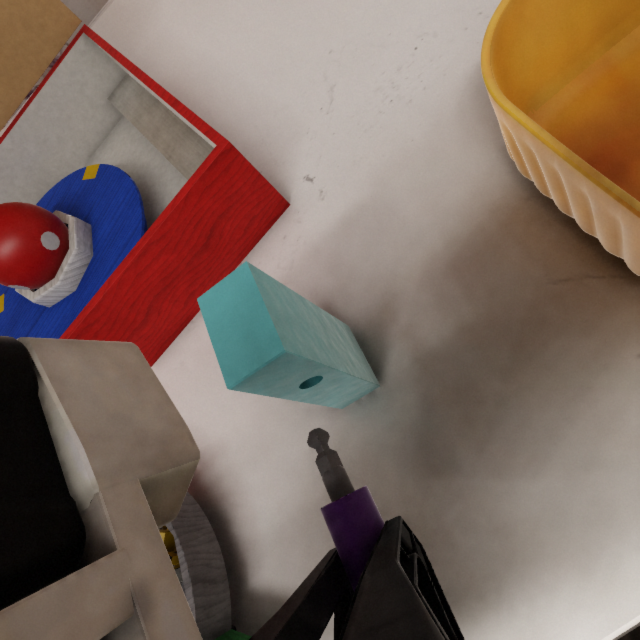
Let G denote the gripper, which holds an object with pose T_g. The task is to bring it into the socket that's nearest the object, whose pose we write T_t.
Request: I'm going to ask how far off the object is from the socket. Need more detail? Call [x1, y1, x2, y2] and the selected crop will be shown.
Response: [240, 330, 410, 500]
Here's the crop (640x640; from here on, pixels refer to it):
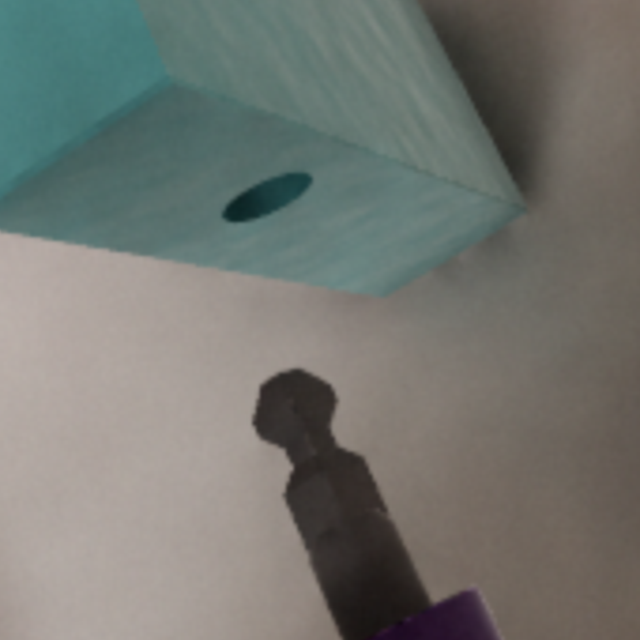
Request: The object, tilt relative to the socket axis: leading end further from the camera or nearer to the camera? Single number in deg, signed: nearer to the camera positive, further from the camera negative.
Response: 3
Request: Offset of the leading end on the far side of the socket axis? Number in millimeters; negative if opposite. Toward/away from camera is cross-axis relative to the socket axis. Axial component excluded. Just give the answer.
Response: -8
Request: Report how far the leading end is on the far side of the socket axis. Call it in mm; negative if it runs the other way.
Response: -8
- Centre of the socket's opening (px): (267, 197)
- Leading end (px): (279, 375)
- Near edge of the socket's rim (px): (261, 182)
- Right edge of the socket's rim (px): (311, 177)
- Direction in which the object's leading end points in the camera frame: [-0.41, -0.82, 0.39]
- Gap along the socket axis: 20 mm
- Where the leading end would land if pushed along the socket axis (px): (203, 197)
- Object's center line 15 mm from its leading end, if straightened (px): (342, 522)
